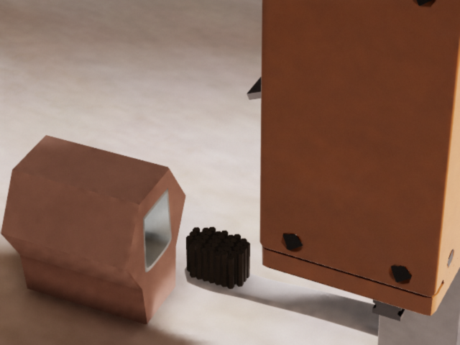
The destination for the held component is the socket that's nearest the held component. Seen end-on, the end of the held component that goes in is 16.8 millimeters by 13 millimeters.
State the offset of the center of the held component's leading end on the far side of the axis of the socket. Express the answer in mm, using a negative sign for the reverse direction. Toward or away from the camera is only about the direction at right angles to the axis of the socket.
-0.6
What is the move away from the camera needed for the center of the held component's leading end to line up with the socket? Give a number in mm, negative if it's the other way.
0.6
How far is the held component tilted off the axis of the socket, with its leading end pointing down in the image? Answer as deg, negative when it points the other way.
-0.7
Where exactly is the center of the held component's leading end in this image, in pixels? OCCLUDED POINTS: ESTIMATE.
[186, 251]
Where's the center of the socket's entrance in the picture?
[157, 231]
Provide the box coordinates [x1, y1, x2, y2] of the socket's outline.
[143, 191, 170, 271]
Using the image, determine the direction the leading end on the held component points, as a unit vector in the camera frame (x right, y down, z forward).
[-0.90, -0.25, 0.35]
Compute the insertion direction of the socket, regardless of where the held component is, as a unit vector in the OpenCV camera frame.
[-0.91, -0.24, 0.35]
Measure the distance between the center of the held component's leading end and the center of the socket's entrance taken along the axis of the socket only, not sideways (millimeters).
12.0 mm
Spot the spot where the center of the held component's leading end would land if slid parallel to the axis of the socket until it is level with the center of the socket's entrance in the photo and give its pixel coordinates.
[153, 242]
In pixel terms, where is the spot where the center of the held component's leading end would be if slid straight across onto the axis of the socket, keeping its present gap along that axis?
[190, 240]
